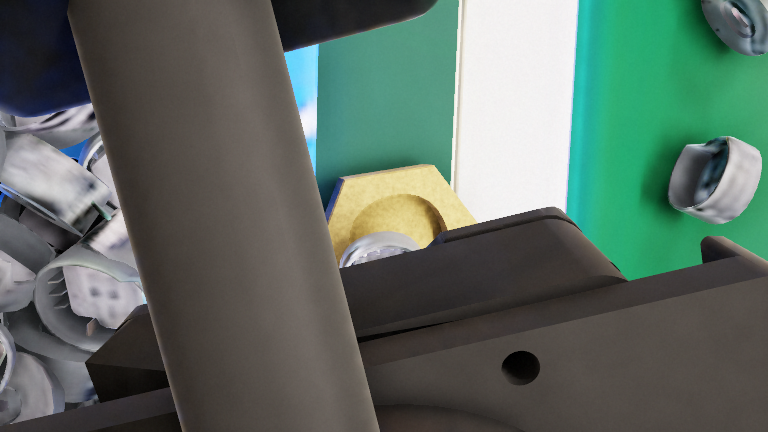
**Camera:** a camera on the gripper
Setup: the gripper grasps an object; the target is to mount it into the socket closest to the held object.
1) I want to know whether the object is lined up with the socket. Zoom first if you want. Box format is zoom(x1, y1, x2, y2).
zoom(230, 100, 520, 390)
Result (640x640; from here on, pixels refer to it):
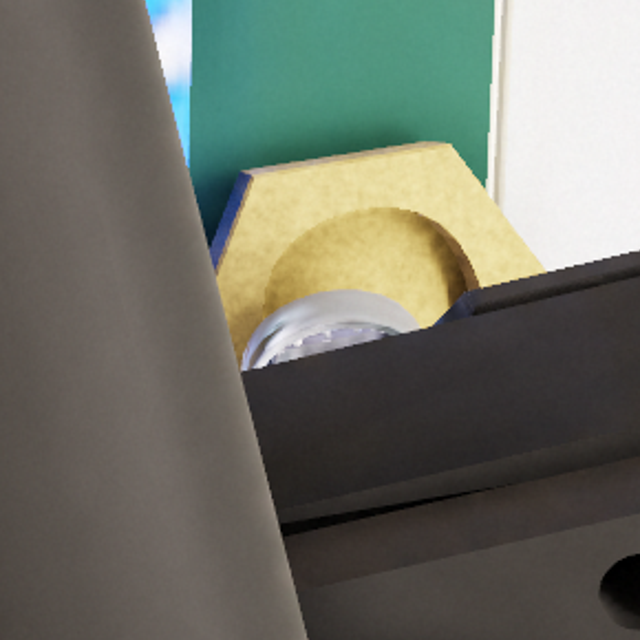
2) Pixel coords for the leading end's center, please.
x=341, y=395
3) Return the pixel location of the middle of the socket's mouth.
x=377, y=332
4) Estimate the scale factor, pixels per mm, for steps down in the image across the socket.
7.5
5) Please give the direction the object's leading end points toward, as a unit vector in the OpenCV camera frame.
[-0.06, -0.26, 0.96]
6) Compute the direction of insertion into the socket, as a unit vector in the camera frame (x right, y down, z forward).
[-0.19, -0.10, 0.98]
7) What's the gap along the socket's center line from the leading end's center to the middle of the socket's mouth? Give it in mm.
8.0 mm
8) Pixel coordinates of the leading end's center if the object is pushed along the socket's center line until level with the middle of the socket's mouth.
x=330, y=383
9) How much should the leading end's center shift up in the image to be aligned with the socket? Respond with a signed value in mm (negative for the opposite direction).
6.6
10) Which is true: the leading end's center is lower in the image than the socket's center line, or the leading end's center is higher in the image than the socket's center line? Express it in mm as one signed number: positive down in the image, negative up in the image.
6.6
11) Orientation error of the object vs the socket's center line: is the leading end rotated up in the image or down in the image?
Up
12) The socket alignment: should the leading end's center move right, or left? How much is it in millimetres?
Right, 6.4 mm
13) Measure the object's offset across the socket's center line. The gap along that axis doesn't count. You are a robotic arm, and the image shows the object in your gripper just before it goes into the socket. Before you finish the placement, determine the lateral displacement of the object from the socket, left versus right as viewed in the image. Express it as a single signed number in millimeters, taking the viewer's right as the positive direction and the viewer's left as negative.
-6.4 mm
